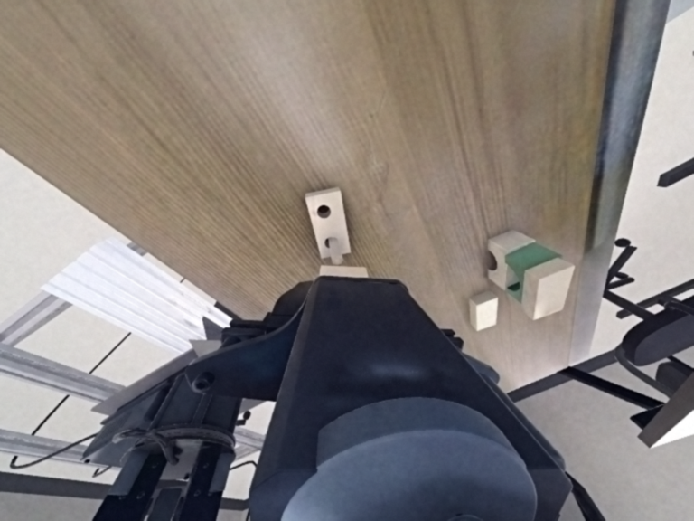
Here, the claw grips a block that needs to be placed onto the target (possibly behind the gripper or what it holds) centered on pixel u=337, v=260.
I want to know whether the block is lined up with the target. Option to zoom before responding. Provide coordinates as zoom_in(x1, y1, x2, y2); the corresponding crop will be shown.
zoom_in(310, 220, 410, 320)
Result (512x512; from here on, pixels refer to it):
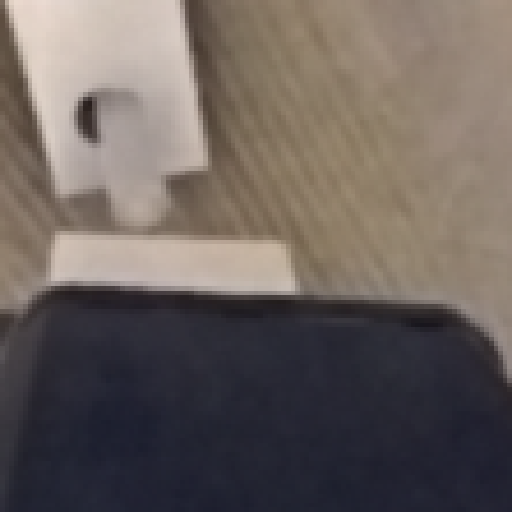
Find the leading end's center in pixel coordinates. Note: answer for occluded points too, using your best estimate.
(166, 329)
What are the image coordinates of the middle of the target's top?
(140, 207)
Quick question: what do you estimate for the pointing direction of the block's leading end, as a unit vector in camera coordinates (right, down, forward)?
[-0.04, -0.47, 0.88]
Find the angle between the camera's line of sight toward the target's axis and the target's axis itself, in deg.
32
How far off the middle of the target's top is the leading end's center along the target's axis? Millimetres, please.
28 mm
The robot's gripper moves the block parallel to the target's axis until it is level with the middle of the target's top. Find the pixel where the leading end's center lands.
(143, 221)
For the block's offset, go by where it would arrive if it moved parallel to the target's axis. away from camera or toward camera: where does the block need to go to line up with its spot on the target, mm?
toward camera, 3 mm
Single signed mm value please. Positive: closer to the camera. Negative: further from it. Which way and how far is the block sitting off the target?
-3
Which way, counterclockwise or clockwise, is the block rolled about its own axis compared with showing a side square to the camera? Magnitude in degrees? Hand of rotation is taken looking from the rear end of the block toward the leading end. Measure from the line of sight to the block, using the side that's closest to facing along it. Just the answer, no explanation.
4 degrees clockwise
